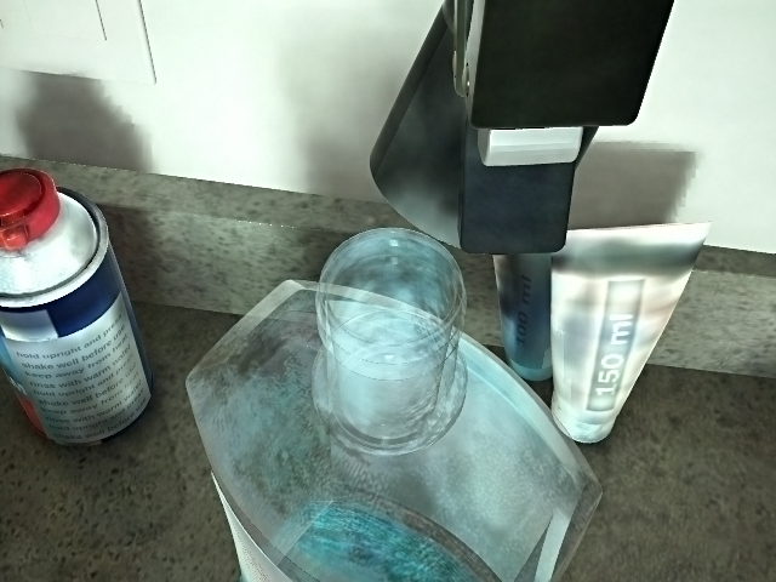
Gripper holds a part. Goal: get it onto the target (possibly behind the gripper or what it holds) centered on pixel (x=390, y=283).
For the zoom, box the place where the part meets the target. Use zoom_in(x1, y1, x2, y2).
zoom_in(160, 0, 590, 430)
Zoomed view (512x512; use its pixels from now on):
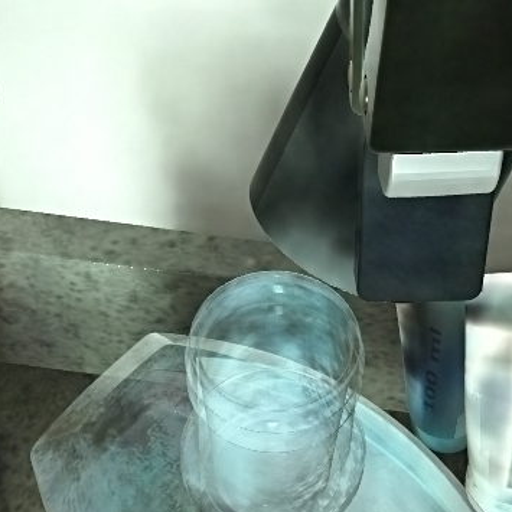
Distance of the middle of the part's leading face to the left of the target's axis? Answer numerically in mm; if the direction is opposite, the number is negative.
-14
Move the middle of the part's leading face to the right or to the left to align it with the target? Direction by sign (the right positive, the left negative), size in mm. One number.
-14
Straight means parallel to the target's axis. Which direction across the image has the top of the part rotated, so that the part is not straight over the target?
Right
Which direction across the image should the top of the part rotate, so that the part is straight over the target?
Left
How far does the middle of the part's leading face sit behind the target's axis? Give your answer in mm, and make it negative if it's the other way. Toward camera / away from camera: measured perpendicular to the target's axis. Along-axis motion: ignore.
9
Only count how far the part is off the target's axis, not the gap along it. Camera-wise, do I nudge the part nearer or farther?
nearer
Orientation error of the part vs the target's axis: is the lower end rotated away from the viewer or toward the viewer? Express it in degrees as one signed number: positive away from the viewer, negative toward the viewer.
-16.4
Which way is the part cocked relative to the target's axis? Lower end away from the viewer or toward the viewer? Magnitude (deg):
16.4° toward
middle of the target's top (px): [274, 336]
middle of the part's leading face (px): [353, 229]
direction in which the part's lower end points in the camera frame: [-0.36, 0.73, 0.58]
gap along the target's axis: 23 mm
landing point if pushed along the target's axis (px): [347, 305]
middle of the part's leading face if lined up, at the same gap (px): [275, 261]
